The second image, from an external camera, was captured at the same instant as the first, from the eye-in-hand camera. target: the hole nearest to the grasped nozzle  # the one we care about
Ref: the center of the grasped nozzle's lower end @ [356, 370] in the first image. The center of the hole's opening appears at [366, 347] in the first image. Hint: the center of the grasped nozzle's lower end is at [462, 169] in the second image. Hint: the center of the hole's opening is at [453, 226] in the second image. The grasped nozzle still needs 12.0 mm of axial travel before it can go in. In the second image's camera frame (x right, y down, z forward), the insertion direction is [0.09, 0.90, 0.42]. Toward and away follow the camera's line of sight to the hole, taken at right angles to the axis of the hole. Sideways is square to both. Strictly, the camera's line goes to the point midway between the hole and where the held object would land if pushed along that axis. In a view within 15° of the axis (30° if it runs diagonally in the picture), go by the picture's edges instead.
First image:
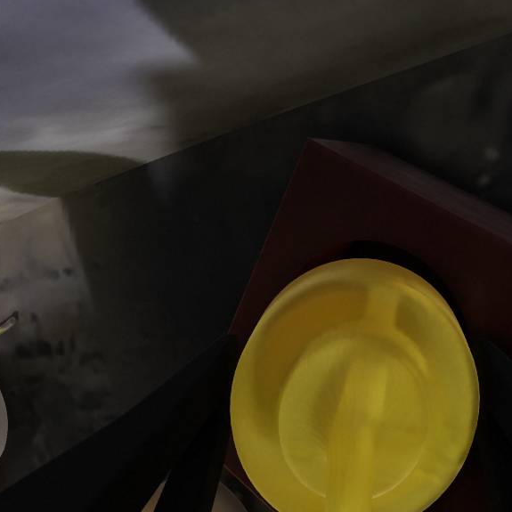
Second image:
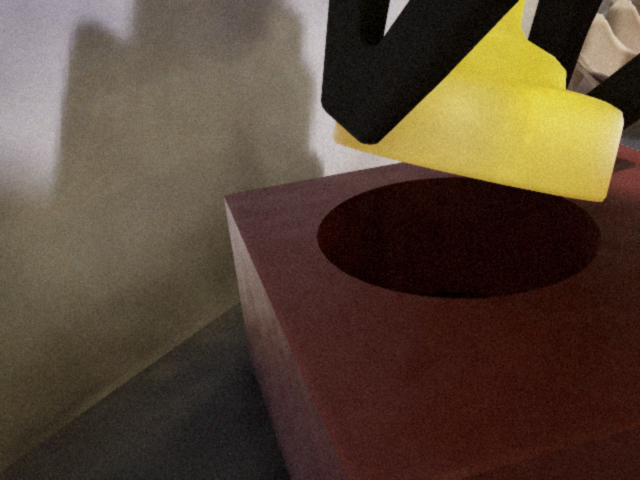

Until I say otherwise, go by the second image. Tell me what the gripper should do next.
Tilt the grasped nozzle's rear end 14° to the left and 17° toward the viewer, pivoting on its leading end. Shift the grasped nozzle 2 mm to the left and 1 mm toward the viewer. Then guide it straight in.
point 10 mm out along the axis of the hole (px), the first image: [351, 363]
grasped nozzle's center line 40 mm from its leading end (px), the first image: [349, 498]
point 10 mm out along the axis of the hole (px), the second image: [452, 181]
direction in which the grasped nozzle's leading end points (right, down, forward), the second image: [-0.20, 0.96, 0.18]
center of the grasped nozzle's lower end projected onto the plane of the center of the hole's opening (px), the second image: [462, 223]
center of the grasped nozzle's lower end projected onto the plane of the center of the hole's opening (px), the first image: [374, 351]
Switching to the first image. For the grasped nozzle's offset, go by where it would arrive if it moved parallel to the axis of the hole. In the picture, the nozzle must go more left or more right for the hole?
More left
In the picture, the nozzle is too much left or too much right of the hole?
Too much right
